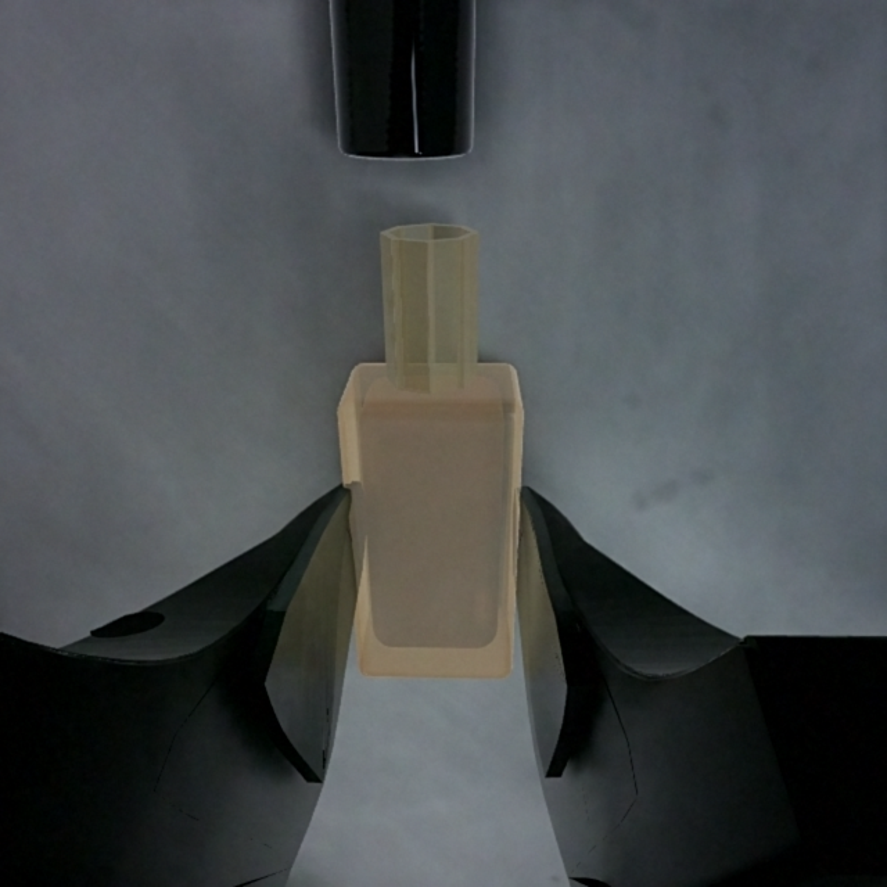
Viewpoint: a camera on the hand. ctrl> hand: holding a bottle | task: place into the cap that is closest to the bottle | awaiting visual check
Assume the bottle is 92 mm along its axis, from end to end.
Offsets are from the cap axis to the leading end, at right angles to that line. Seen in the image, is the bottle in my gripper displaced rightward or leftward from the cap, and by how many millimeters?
Rightward, 3.6 mm

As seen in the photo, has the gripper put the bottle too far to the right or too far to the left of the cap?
It has put it too far to the right.

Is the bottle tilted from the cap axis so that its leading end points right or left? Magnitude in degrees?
Left, 0.5°
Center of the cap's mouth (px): x=406, y=153
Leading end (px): x=429, y=232
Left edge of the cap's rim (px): x=349, y=153
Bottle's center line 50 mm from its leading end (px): x=433, y=487
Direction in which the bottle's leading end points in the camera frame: [-0.01, -0.89, -0.45]
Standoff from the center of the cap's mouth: 12.5 mm
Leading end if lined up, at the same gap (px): x=407, y=232
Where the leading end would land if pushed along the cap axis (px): x=428, y=153
